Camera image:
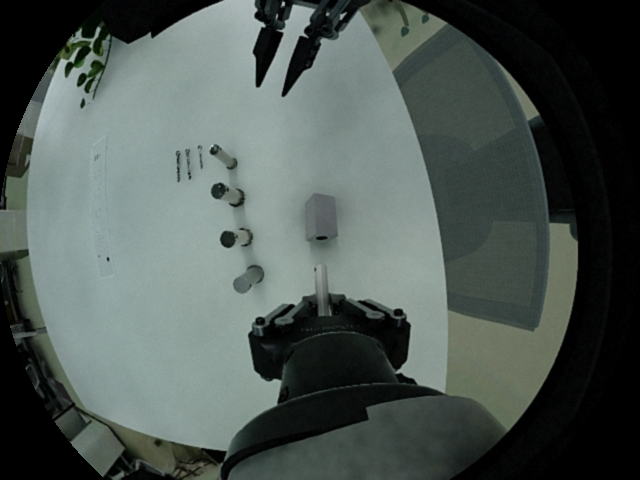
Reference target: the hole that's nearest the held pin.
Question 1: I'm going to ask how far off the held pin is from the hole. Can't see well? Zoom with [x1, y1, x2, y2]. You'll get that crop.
[280, 210, 390, 320]
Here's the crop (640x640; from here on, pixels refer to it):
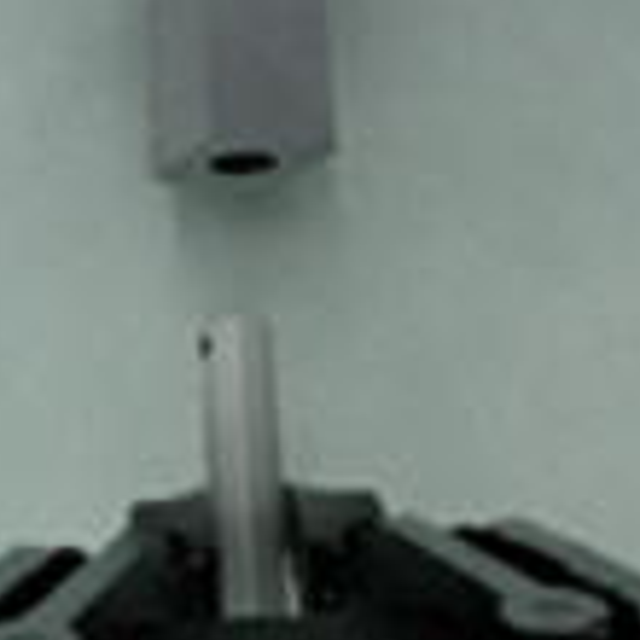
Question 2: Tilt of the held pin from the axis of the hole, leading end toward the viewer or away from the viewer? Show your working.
If it were straight, the held pin would be seen about 80° from end-on
It's seen about 69° from end-on
Its tail end leans 80 - 69 = 11° toward the viewer, so its leading end points away from the viewer
Answer: away
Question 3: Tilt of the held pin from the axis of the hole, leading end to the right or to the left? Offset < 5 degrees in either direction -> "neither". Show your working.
Leading end at (236, 330)
50 mm back along its center line: (251, 595)
If it were straight, that would be at (248, 599)
The difference has a component of 3.5 px to the right
At about 5.65 px/mm, that's 3.5 / 5.65 = 0.6 mm
Its tail end leans asin(0.6 / 50) = 1° that way, so its leading end points to the left
Answer: neither
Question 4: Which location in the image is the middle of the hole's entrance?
(243, 163)
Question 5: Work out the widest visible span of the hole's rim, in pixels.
71
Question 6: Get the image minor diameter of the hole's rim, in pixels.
22
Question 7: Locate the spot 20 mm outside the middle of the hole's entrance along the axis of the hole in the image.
(248, 262)
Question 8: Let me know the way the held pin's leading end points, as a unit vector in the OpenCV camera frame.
[-0.05, -0.88, 0.47]
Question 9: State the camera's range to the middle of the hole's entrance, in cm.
25.5 cm
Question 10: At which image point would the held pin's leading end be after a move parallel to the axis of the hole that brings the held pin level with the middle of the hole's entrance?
(228, 156)
